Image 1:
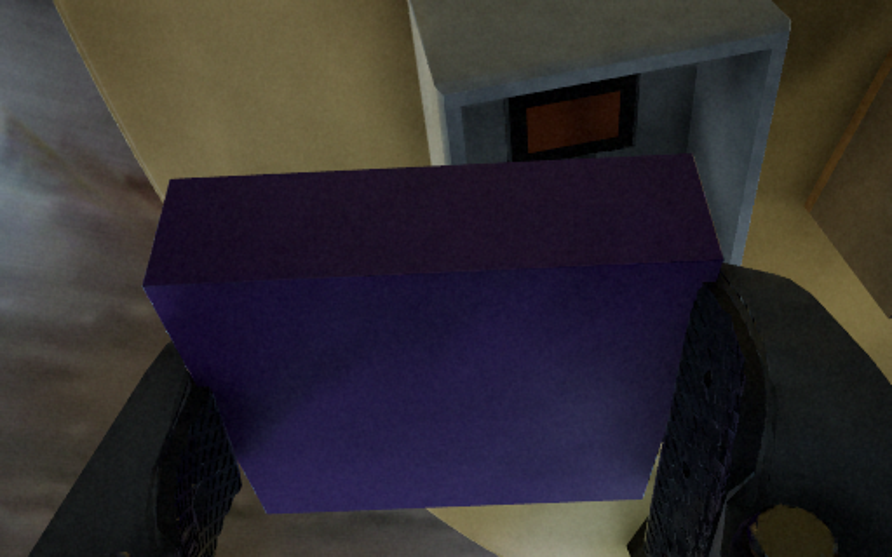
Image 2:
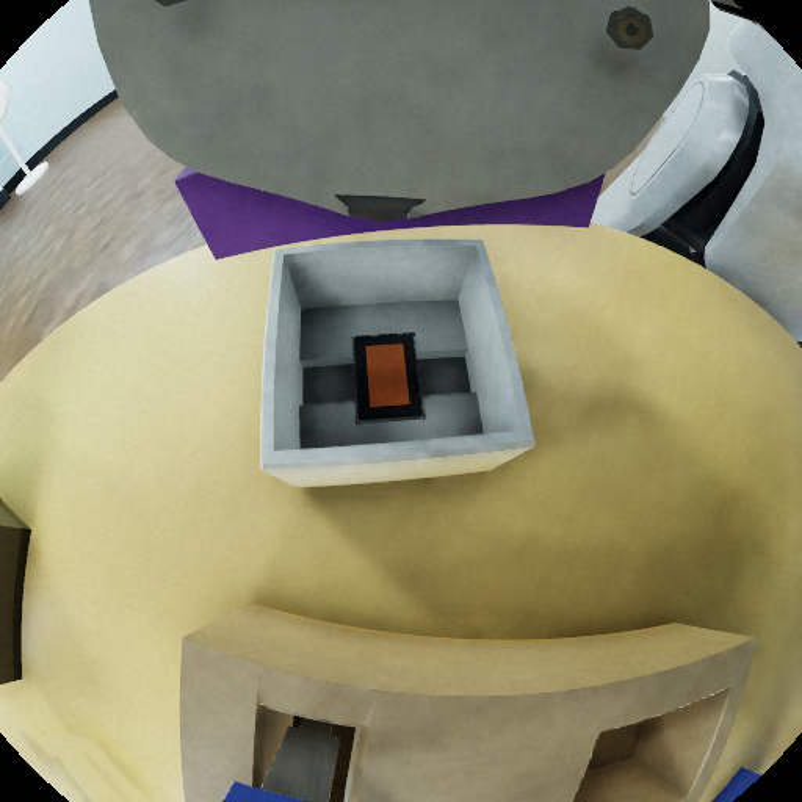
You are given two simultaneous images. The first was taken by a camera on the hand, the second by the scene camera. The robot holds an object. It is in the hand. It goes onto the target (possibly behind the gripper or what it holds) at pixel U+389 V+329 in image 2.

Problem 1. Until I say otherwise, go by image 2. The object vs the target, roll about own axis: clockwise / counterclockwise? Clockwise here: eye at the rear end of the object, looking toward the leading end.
clockwise

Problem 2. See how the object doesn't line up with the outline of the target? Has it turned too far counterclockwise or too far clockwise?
clockwise

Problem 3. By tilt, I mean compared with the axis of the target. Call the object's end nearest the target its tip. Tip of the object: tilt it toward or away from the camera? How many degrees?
Away, 8.4°

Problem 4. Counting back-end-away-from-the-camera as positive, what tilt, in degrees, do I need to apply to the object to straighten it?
-8.4 degrees

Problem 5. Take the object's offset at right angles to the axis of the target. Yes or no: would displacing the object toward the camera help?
Yes
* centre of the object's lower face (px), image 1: [442, 316]
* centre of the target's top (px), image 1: [611, 199]
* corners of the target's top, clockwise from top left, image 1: [437, 92], [795, 26], [741, 280], [468, 334]
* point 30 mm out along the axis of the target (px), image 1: [671, 320]
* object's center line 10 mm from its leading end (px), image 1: [443, 371]
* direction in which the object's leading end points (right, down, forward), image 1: [-0.02, -0.79, 0.62]
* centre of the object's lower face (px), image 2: [393, 154]
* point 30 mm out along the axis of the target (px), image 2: [395, 229]
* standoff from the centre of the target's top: 22.7 mm
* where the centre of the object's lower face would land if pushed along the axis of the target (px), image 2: [389, 222]
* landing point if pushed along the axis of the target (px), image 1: [420, 223]
